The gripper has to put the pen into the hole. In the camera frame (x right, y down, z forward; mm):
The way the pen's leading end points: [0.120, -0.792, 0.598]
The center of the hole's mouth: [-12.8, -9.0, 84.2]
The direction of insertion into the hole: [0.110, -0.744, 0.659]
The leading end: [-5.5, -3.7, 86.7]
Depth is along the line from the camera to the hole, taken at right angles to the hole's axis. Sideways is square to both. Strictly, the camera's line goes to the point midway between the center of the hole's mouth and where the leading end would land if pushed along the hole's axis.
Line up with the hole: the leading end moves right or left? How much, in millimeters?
left, 8.7 mm
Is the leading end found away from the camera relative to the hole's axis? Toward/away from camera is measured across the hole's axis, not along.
yes
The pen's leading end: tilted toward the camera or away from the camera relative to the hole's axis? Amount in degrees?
toward, 4°
